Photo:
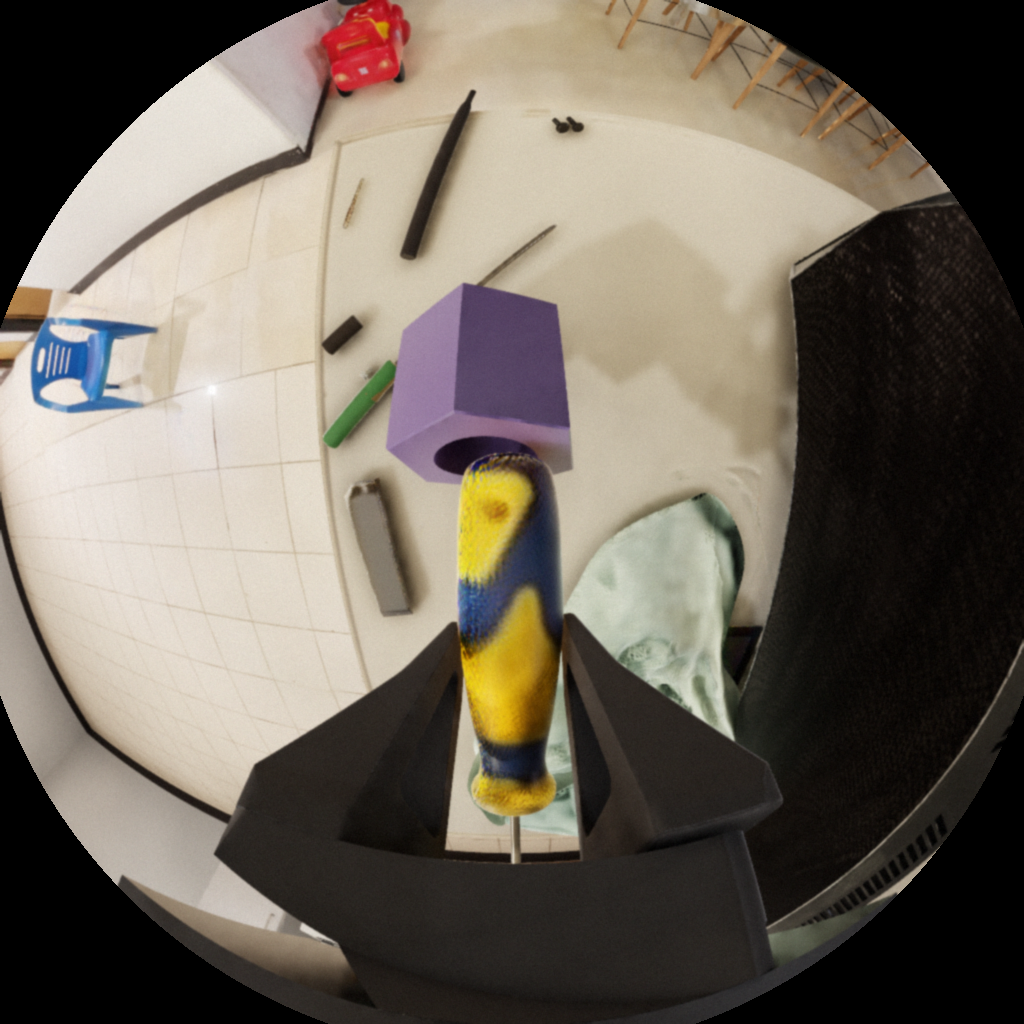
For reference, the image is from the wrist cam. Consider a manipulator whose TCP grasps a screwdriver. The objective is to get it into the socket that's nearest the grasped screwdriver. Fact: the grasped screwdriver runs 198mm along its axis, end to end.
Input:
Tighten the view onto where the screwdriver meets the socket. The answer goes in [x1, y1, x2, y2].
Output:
[250, 340, 760, 850]
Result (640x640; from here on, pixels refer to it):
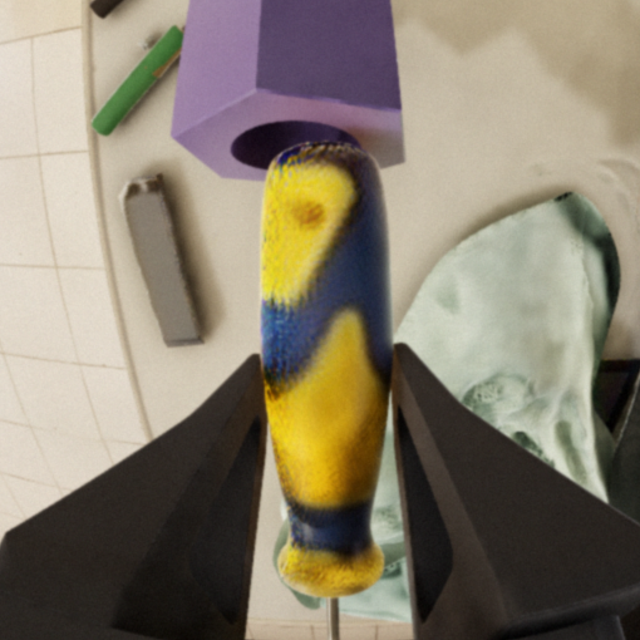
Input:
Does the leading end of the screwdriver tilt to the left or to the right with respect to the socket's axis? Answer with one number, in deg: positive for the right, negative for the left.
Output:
0
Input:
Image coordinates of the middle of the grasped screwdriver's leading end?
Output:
(323, 151)
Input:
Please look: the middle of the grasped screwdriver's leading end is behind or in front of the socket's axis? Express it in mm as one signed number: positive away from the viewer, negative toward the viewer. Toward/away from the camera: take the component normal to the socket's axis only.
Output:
-2
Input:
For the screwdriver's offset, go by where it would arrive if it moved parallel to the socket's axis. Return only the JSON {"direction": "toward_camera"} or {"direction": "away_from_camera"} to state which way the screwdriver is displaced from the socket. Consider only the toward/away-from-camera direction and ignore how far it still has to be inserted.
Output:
{"direction": "toward_camera"}
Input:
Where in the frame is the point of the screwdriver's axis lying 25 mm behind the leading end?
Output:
(325, 254)
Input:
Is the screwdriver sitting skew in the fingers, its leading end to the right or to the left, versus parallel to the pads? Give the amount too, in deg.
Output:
1° left
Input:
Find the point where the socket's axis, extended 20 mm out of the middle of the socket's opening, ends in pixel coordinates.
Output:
(295, 229)
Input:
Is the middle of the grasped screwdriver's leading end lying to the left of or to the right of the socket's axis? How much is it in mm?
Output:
7 mm right
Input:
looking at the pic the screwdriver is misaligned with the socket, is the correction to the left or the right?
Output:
to the left
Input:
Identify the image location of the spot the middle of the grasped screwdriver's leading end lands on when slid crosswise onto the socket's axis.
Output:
(295, 154)
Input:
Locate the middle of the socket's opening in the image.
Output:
(295, 150)
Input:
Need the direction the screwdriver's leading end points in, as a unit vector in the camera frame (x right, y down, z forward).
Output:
[-0.02, -0.98, 0.17]
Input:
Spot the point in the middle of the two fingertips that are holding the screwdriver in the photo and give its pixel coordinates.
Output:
(328, 367)
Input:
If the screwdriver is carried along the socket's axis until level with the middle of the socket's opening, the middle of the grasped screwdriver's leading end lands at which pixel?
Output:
(323, 146)
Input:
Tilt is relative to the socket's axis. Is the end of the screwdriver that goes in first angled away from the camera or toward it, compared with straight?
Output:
toward
